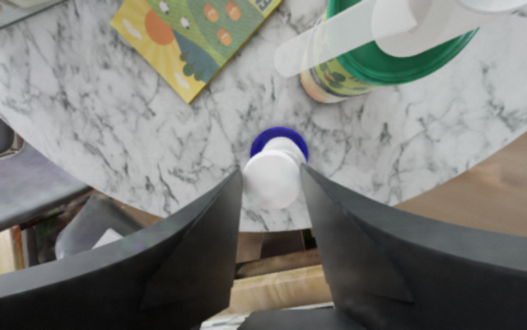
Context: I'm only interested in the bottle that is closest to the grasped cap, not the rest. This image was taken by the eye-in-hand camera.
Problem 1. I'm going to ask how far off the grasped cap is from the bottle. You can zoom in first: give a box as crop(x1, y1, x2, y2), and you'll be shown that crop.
crop(230, 140, 340, 250)
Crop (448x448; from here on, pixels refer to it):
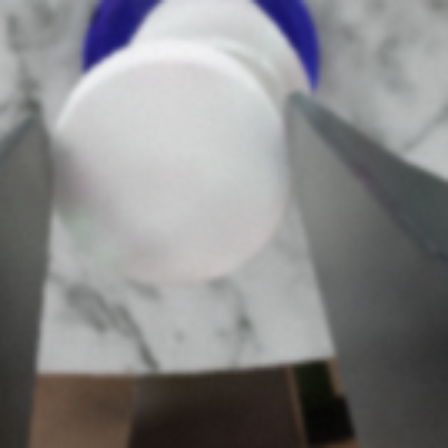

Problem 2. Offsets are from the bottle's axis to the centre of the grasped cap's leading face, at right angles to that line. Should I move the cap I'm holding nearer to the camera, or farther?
I should move it farther.

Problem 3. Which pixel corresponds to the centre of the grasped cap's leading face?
x=169, y=150

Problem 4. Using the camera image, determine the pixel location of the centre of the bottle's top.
x=209, y=134

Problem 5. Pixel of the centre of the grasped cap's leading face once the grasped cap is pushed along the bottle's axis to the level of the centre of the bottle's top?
x=172, y=127
